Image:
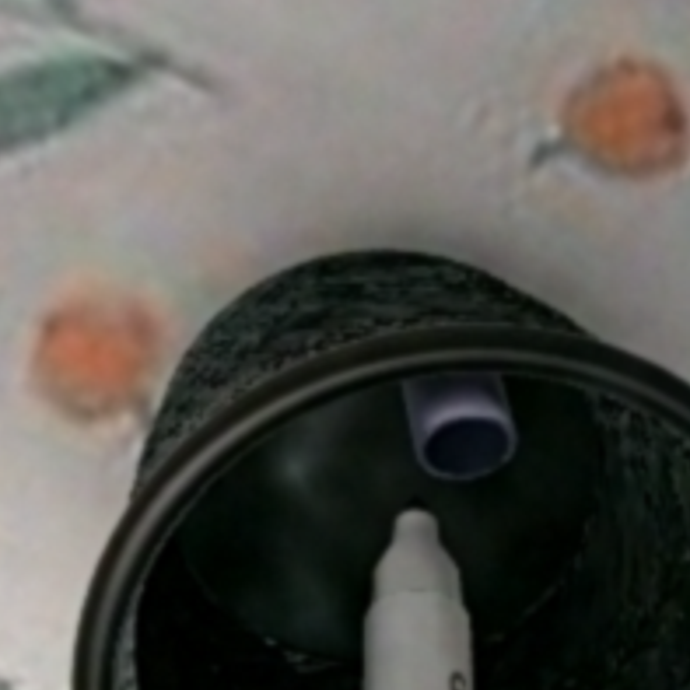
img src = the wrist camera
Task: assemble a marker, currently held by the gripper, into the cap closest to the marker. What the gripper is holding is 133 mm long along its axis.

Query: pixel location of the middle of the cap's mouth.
(466, 447)

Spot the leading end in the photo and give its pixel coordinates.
(415, 497)

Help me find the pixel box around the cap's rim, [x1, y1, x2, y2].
[424, 419, 509, 475]

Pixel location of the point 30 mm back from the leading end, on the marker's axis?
(417, 642)

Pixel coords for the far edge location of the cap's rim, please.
(471, 474)

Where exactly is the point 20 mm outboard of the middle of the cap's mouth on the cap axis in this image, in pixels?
(489, 545)

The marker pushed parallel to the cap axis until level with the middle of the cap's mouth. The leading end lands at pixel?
(412, 482)

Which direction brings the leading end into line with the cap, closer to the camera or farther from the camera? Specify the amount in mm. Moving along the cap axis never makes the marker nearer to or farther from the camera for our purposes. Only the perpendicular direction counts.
closer, 6.2 mm

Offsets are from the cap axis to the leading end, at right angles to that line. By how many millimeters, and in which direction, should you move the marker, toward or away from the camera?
6.2 mm toward the camera

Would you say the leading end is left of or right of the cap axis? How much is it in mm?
left, 9.6 mm

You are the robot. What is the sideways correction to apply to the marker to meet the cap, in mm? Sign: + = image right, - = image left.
+9.6 mm

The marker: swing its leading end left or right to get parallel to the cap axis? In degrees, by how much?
left, 6.9°

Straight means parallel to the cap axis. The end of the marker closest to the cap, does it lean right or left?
It leans right.

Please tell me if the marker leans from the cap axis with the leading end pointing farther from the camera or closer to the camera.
farther
